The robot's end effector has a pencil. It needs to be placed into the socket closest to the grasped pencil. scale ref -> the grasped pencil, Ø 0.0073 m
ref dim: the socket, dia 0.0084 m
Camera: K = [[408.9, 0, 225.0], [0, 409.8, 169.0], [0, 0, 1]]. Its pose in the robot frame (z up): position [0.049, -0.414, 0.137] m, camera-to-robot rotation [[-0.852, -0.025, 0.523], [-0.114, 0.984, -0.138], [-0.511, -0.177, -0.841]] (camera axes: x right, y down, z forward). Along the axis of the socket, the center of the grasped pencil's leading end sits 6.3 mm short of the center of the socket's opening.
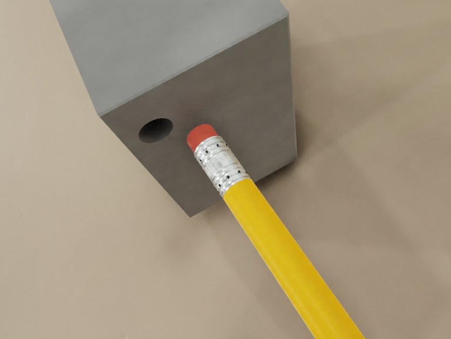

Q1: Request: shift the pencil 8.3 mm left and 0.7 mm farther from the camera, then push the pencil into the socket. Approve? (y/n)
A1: No. Swing the pencil's back end 5° left, pivoting on its leading end. Then make that move, and push it straight in.
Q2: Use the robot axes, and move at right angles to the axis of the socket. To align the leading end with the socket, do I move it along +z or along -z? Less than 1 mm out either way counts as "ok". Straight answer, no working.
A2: +z
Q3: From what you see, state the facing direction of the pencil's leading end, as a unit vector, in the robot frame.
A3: [0.68, -0.73, 0.03]
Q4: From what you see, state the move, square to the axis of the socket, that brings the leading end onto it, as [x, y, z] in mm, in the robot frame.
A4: [6.1, 4.9, 2.9]
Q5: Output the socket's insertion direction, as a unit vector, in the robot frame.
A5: [0.62, -0.78, 0.00]
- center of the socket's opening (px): (156, 130)
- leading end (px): (198, 133)
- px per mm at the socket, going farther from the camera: 2.5
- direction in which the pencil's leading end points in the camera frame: [-0.51, -0.74, 0.43]
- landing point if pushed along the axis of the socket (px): (187, 112)
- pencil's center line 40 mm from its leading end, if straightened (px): (289, 297)
